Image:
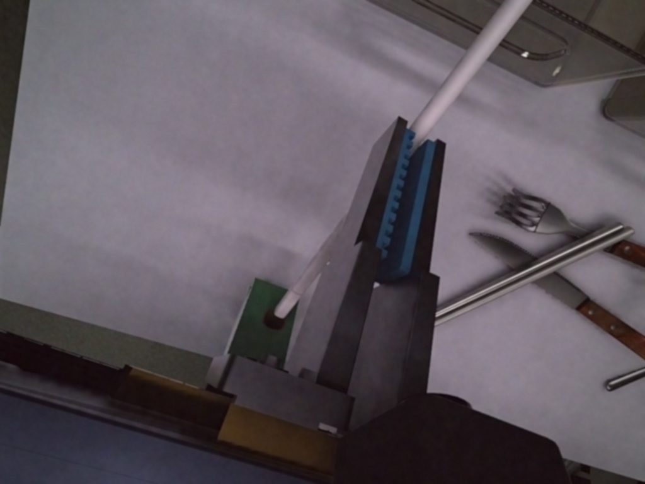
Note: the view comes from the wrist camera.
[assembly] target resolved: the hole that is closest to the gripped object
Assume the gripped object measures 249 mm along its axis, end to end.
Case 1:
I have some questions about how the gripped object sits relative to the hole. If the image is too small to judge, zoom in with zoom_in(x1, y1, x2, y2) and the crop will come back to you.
zoom_in(230, 260, 330, 360)
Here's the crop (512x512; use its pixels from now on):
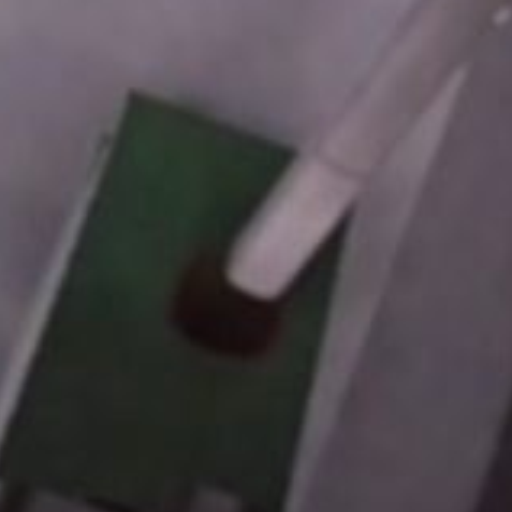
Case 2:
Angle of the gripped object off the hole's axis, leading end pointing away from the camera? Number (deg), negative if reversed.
1
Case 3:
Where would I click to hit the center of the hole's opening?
(228, 306)
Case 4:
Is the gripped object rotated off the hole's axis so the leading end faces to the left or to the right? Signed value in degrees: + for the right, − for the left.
-5
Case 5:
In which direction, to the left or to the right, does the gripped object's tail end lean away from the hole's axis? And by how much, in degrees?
right, 5 degrees
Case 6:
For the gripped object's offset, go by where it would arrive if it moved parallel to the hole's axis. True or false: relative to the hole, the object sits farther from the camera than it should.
True
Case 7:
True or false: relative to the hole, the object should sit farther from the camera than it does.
False
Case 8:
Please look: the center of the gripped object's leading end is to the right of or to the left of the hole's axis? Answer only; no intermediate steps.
right
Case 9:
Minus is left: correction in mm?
-0.7 mm
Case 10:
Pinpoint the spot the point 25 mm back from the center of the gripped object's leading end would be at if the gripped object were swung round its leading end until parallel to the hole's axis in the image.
(328, 138)
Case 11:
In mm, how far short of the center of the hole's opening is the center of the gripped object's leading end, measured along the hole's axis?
1.6 mm
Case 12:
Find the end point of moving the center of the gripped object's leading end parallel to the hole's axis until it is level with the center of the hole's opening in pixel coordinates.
(251, 277)
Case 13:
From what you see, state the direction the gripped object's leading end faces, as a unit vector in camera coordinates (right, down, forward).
[-0.45, 0.62, 0.65]
